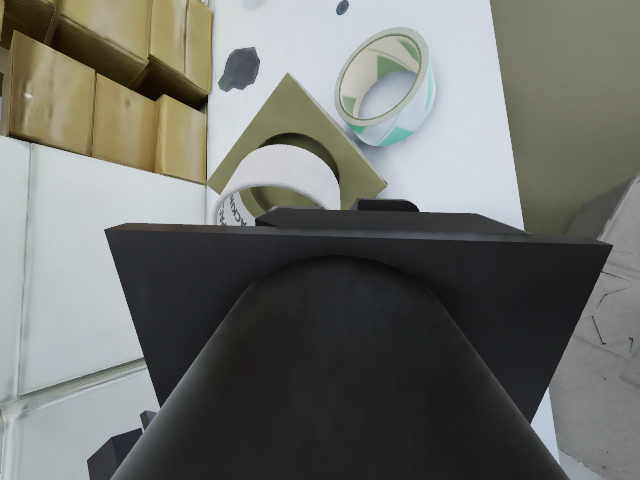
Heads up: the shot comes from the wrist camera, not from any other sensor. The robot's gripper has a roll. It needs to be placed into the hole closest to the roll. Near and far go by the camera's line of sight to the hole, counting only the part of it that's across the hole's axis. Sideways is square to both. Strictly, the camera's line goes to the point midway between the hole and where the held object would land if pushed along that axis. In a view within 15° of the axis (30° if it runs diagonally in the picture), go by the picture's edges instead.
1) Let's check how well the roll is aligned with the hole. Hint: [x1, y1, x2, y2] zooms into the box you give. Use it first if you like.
[180, 70, 390, 280]
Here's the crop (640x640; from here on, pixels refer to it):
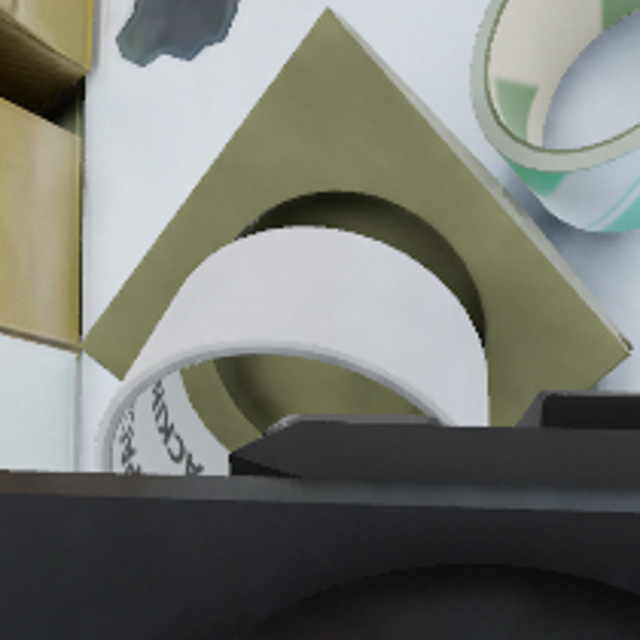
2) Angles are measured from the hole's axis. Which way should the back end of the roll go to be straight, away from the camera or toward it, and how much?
Toward the camera, 12 degrees.
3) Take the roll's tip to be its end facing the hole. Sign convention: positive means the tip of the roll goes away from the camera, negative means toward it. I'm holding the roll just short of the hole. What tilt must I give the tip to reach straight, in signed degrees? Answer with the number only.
12
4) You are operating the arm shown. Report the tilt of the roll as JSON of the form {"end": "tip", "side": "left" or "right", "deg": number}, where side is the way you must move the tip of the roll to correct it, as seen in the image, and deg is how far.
{"end": "tip", "side": "right", "deg": 7}
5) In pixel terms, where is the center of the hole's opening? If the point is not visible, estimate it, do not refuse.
(346,344)
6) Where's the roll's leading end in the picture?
(327,385)
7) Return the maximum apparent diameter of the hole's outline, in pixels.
289 px
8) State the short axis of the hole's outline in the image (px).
267 px
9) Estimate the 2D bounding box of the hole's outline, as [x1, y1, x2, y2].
[208, 190, 486, 469]
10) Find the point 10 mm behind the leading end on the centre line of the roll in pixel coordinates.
(321,408)
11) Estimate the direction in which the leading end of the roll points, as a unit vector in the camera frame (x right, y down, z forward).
[0.05, -0.71, 0.70]
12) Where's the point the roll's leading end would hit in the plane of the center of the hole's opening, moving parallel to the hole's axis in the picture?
(346,346)
